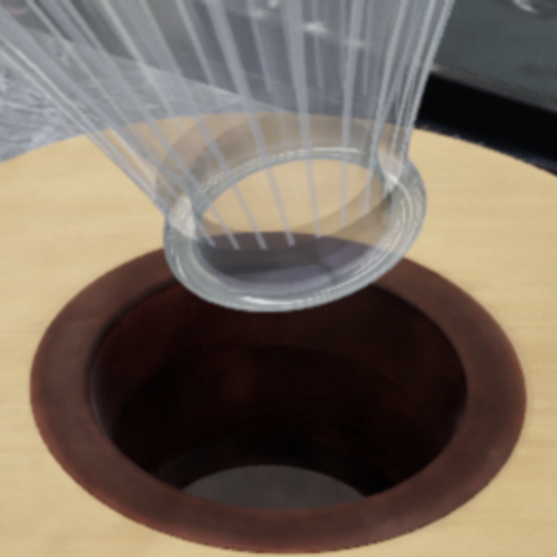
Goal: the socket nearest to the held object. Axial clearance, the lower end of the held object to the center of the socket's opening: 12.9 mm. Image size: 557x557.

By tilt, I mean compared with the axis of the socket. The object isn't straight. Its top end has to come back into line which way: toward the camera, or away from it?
away
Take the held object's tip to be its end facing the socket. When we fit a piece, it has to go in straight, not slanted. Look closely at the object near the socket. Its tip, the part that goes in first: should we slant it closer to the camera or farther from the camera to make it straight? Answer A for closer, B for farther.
A
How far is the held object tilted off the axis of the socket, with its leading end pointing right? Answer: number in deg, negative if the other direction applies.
13
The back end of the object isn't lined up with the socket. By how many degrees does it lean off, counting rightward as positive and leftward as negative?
-13°
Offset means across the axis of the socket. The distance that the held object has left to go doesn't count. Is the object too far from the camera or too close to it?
Too far from the camera, by 14.6 mm.
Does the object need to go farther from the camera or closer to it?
Closer to the camera, by 14.6 mm.
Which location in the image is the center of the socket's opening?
(277, 379)
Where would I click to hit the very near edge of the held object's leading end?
(294, 314)
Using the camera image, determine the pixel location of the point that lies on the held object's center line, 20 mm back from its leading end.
(264, 100)
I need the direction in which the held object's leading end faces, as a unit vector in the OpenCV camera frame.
[0.21, 0.73, 0.65]
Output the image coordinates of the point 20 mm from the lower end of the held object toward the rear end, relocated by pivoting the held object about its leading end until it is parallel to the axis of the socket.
(301, 93)
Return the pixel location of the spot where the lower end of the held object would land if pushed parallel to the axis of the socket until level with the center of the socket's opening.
(292, 306)
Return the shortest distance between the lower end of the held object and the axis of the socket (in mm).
14.7
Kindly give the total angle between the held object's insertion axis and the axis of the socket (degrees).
13
